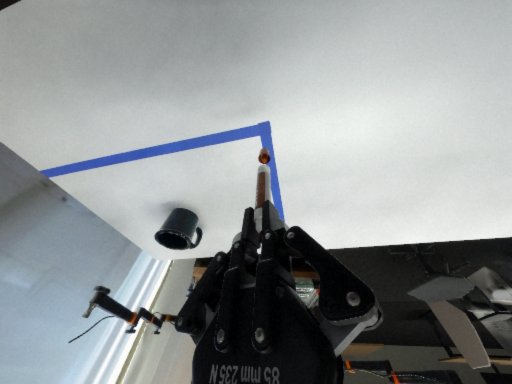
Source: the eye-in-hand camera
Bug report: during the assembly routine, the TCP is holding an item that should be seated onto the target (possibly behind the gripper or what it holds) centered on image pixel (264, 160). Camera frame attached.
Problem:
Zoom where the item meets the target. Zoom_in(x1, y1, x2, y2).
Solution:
zoom_in(200, 120, 300, 220)
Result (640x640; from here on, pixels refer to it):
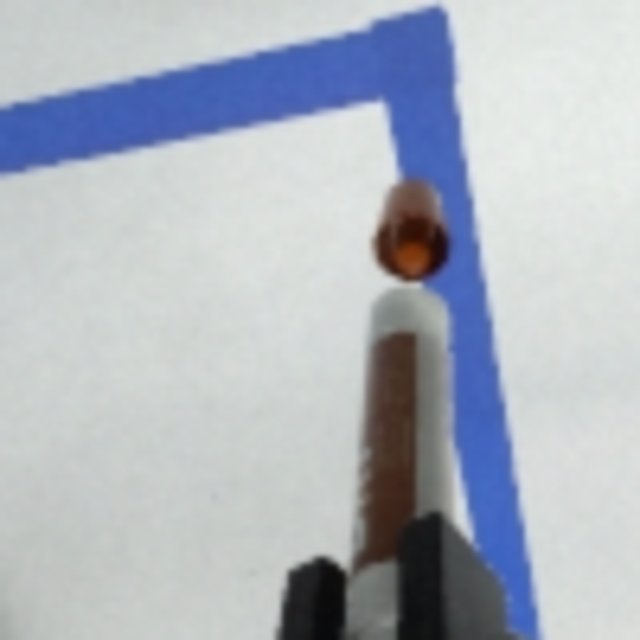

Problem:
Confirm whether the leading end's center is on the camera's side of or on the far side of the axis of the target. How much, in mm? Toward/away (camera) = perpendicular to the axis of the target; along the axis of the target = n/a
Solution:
camera's side, 1.9 mm

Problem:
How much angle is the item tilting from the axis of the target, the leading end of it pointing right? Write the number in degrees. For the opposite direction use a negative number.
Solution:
0.3

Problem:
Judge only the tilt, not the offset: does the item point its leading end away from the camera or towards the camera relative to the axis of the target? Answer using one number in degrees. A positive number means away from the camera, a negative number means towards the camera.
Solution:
0.7
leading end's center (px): x=409, y=319
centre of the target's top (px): x=411, y=259
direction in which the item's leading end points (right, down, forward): [0.05, -0.65, 0.76]

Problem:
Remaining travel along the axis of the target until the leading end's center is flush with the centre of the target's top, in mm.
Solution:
Unclear from this far: roughly 20 to 46 mm. A closer look would settle it.
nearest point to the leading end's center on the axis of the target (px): x=410, y=326
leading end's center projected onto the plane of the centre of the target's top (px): x=410, y=252
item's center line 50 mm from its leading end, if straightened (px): x=405, y=472
